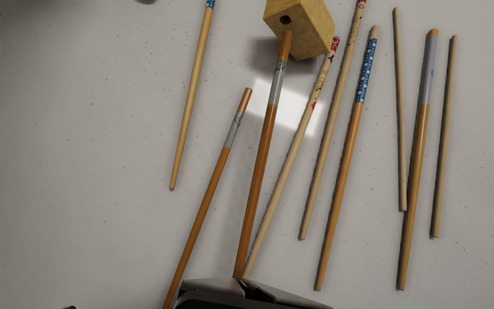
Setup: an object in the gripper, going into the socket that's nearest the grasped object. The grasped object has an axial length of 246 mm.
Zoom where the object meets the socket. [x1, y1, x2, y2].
[230, 0, 330, 100]
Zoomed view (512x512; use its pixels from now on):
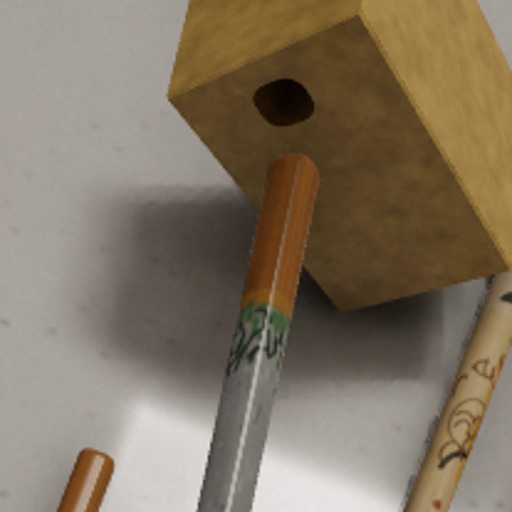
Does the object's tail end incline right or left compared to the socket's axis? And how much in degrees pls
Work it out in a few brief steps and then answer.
Leading end at [294, 168]
50 mm back along its center line: [226, 500]
If it were straight, that would be at [223, 496]
The difference has a component of 3.2 px right
At about 7.45 px/mm, that's 3.2 / 7.45 = 0.4 mm
Its tail end leans asin(0.4 / 50) = 0° that way
=> 0°
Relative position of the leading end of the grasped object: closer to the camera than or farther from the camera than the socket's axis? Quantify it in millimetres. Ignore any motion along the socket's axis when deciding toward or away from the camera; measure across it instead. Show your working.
Leading end at [294, 168], socket at [283, 103]
Gap along the axis ≈ 10.2 mm
Pushed straight in, it lands at [308, 105]
Its miss has a component of 2.2 px closer to the camera
Scale that way ≈ 5.54 px/mm
Offset = 2.2 / 5.54 = 0.4 mm
=> Closer, 0.4 mm
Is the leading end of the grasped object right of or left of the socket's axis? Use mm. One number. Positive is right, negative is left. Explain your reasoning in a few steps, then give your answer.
Leading end at [294, 168], socket at [283, 103]
Gap along the axis ≈ 10.2 mm
Pushed straight in, it lands at [308, 105]
Its miss has a component of 24.7 px right
Scale that way ≈ 7.03 px/mm
Offset = 24.7 / 7.03 = 3.5 mm
=> 3.5
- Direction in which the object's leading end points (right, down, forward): [0.21, -0.97, 0.13]
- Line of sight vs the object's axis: 52°
